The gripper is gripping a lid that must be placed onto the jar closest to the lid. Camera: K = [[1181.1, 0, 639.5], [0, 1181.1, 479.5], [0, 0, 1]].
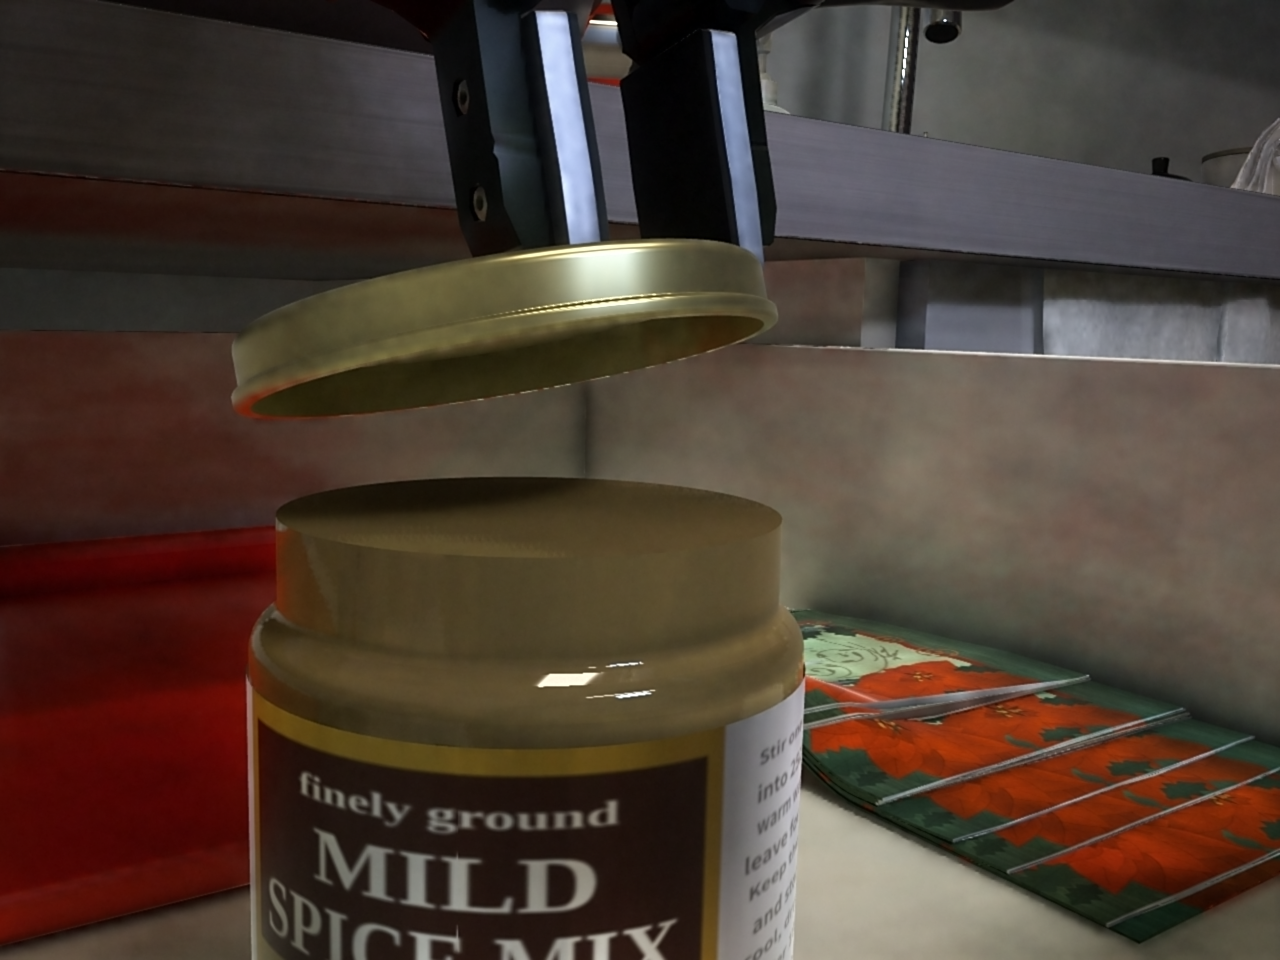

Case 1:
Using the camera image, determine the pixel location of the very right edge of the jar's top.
[779, 511]
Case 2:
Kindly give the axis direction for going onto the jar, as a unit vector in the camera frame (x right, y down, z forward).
[-0.02, 0.99, 0.13]
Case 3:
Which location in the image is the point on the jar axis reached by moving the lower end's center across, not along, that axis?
[535, 373]
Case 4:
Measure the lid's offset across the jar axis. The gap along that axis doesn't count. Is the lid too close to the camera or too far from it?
Too far
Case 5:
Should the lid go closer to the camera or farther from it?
Closer
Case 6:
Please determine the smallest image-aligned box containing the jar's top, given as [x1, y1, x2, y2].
[274, 476, 782, 557]
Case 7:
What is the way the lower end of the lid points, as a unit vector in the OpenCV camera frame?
[0.17, 0.98, 0.00]
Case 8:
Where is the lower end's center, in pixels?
[513, 371]
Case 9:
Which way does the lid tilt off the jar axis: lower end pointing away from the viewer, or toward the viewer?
toward
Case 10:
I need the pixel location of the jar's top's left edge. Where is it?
[277, 506]
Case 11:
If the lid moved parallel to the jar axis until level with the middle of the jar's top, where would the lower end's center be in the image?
[511, 502]
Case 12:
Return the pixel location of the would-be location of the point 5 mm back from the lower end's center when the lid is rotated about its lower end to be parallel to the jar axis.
[513, 334]
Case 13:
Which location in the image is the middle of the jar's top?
[533, 508]
